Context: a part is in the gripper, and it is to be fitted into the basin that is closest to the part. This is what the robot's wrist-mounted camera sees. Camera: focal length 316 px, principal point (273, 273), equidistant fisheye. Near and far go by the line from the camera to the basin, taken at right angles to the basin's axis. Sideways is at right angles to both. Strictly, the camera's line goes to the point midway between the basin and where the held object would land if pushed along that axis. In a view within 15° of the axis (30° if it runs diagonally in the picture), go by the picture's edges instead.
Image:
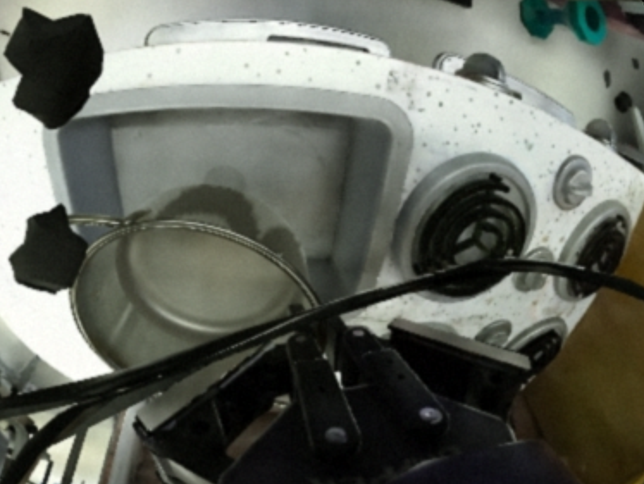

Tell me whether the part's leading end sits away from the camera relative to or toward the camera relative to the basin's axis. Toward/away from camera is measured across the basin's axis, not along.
Away
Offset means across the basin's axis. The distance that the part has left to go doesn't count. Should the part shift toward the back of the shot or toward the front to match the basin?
Toward the front
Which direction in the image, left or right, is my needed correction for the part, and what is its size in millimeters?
Left, 7 mm
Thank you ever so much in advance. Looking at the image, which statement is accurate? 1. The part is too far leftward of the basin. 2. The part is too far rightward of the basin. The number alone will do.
2
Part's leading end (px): (211, 267)
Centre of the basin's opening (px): (213, 223)
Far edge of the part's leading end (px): (195, 321)
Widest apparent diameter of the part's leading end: 162 px
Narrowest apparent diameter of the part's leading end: 132 px
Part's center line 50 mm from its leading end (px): (194, 324)
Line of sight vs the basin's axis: 30.1°
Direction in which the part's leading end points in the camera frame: [0.03, -0.60, 0.80]
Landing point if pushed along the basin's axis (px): (218, 240)
